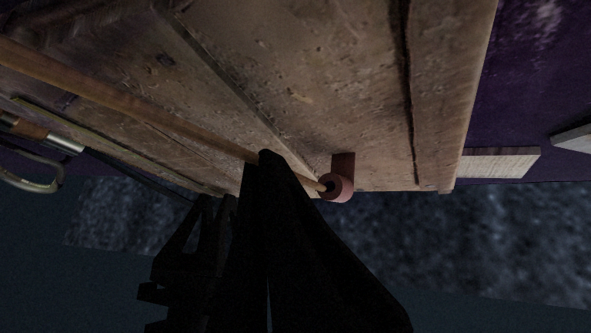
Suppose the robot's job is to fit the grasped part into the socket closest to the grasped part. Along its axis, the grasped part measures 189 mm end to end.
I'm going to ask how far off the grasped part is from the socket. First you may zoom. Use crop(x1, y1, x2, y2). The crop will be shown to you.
crop(270, 140, 370, 240)
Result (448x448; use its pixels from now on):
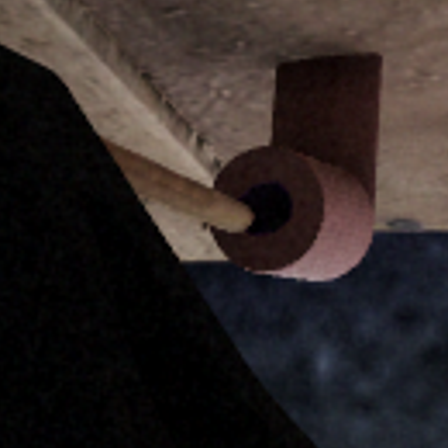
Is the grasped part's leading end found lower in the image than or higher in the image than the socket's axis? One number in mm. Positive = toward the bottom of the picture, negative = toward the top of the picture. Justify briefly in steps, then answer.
Leading end at (238, 218), socket at (264, 208)
Gap along the axis ≈ 5.9 mm
Pushed straight in, it lands at (255, 222)
Its miss has a component of 15.5 px toward the bottom of the picture
Scale that way ≈ 7.78 px/mm
Offset = 15.5 / 7.78 = 2.0 mm
Final answer: 2.0
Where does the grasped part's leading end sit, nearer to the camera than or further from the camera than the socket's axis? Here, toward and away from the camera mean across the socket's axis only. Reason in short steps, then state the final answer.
Leading end at (238, 218), socket at (264, 208)
Gap along the axis ≈ 5.9 mm
Pushed straight in, it lands at (255, 222)
Its miss has a component of 5.6 px further from the camera
Scale that way ≈ 7.19 px/mm
Offset = 5.6 / 7.19 = 0.8 mm
Final answer: Further
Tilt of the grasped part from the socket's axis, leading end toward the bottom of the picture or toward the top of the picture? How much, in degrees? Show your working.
Leading end at (238, 218)
30 mm back along its center line: (138, 175)
If it were straight, that would be at (128, 194)
The difference has a component of 20.7 px toward the top of the picture
At about 9.5 px/mm, that's 20.7 / 9.5 = 2.2 mm
Its tail end leans asin(2.2 / 30) = 4° that way, so its leading end points toward the bottom of the picture
Final answer: Down, 4°
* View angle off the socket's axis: 22°
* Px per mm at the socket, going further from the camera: 7.2
